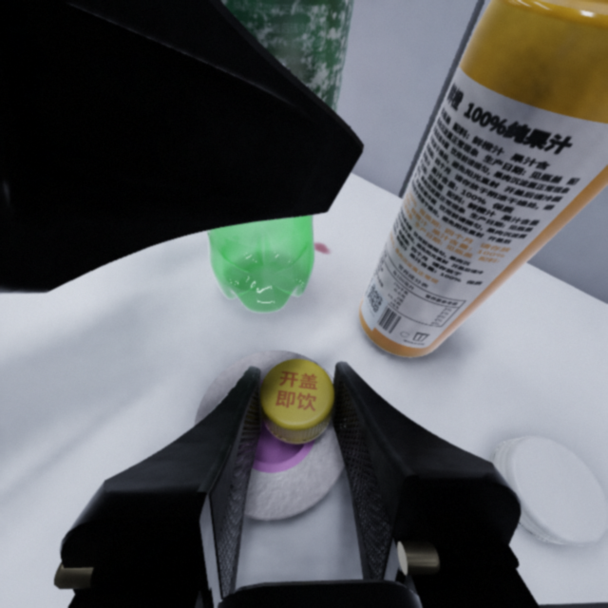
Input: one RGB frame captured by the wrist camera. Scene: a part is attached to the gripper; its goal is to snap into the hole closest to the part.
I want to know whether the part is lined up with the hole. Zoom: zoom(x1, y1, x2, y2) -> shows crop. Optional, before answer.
zoom(180, 320, 380, 520)
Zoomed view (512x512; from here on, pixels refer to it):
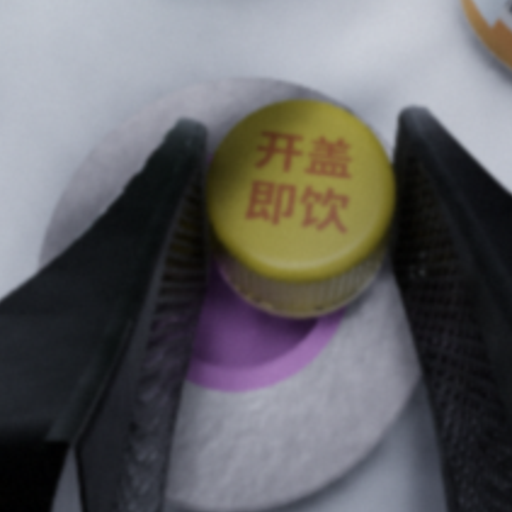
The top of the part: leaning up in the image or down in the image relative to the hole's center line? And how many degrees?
up, 7°
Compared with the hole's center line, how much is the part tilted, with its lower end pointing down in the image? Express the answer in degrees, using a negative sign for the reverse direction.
7
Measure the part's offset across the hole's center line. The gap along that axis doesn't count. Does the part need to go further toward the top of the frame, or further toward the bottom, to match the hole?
Further toward the bottom
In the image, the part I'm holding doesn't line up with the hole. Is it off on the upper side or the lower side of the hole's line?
upper
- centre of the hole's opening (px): (241, 259)
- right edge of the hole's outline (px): (335, 260)
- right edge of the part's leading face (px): (388, 222)
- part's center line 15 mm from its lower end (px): (301, 184)
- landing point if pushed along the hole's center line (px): (298, 229)
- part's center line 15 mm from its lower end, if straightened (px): (304, 196)
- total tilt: 7°
